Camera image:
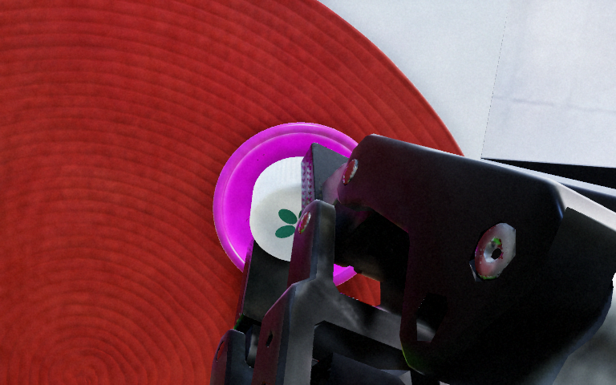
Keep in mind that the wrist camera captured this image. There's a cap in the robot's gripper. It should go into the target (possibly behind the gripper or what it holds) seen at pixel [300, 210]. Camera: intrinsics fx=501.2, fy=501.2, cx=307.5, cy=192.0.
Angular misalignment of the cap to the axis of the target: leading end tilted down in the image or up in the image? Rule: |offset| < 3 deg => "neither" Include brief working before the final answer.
Leading end at (299,196)
10 mm back along its center line: (299,214)
If it were straight, that would be at (298,201)
The difference has a component of 13.4 px down in the image
At about 3.25 px/mm, that's 13.4 / 3.25 = 4.1 mm
Its back end leans asin(4.1 / 10) = 24° that way, so its leading end points up in the image
Answer: Up

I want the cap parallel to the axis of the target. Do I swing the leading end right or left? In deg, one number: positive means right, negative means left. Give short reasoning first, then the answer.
Leading end at (299,196)
10 mm back along its center line: (299,214)
If it were straight, that would be at (298,201)
The difference has a component of 0.4 px right
At about 3.3 px/mm, that's 0.4 / 3.3 = 0.1 mm
Its back end leans asin(0.1 / 10) = 1° that way, so its leading end points left
Answer: +1

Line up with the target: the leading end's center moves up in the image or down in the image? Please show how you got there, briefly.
Leading end at (299,196), target at (300,210)
Gap along the axis ≈ 8.0 mm
Pushed straight in, it lands at (299,192)
Its miss has a component of 18.4 px up in the image
Scale that way ≈ 2.92 px/mm
Offset = 18.4 / 2.92 = 6.3 mm
Answer: Down

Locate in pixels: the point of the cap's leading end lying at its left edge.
(252,196)

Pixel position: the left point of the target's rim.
(221,210)

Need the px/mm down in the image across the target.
2.9

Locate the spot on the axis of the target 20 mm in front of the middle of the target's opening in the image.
(300,222)

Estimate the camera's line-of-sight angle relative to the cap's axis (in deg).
33 deg

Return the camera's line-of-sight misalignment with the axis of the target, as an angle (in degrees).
10 deg
